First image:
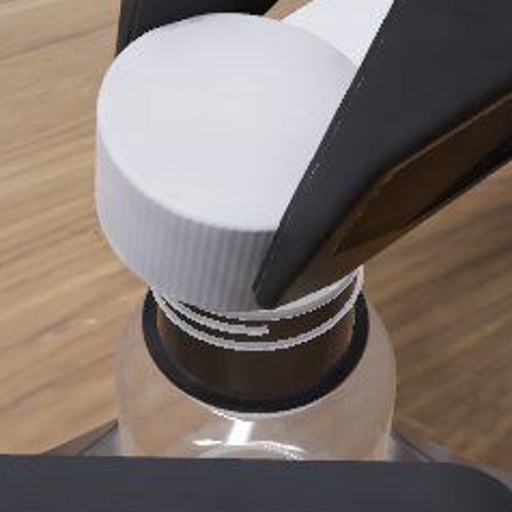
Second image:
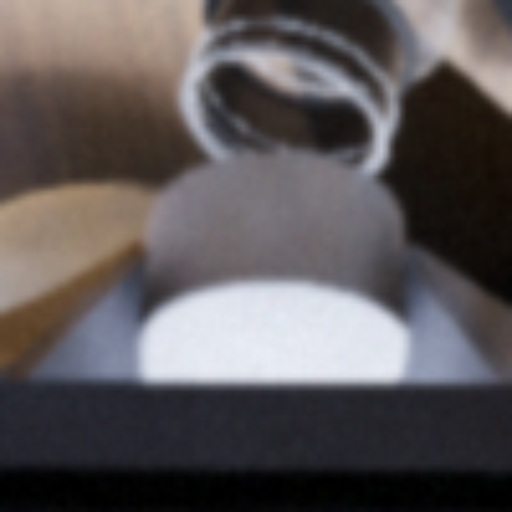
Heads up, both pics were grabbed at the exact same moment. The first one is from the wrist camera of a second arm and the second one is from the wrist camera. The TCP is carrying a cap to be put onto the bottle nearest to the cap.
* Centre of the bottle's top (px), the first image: [256, 228]
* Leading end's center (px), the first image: [228, 198]
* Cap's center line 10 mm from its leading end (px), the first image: [236, 152]
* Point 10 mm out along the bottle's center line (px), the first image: [256, 176]
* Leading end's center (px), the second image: [281, 225]
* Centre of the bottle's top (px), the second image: [281, 127]
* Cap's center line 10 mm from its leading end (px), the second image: [280, 296]
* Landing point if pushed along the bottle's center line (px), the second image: [300, 159]
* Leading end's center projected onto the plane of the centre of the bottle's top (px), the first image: [229, 258]
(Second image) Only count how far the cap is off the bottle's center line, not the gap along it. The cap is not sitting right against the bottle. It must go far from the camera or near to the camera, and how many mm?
Near to the camera, by 6 mm.
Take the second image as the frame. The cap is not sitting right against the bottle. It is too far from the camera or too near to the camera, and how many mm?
Too far from the camera, by 6 mm.
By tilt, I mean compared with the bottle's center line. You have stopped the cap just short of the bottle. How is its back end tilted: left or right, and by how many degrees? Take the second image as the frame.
Right, 15°
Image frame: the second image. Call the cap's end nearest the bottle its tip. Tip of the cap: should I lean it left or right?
Right.
